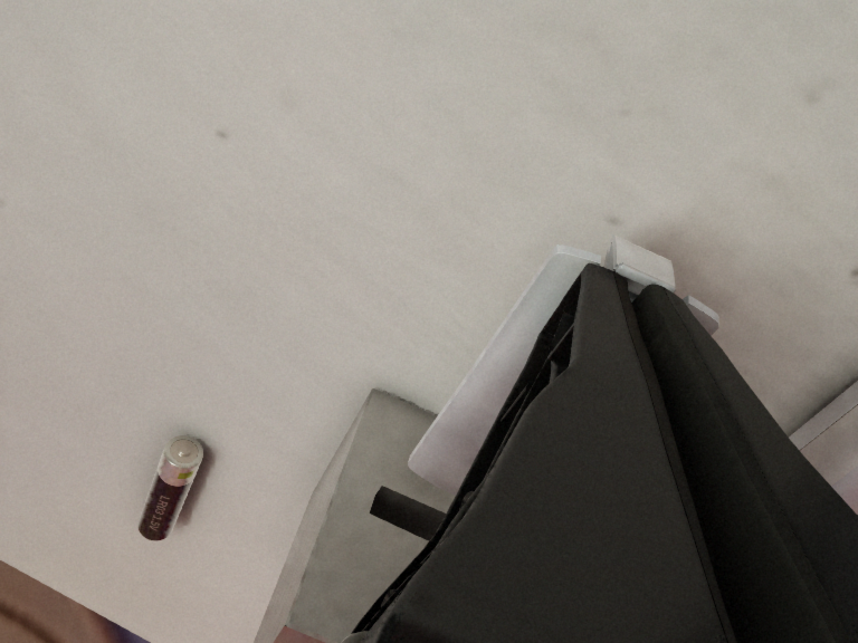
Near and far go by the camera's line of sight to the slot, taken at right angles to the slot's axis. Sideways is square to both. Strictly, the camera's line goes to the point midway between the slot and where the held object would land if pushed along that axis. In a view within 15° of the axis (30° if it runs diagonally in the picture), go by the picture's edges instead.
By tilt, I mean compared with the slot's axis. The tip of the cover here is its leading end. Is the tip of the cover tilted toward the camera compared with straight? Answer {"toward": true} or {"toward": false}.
{"toward": false}

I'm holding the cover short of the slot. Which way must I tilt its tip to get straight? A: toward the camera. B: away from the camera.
A

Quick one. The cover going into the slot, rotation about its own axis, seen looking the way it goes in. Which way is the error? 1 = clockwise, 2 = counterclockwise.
2

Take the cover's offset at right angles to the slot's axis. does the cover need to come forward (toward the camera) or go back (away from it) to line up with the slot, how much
back, 8.2 mm
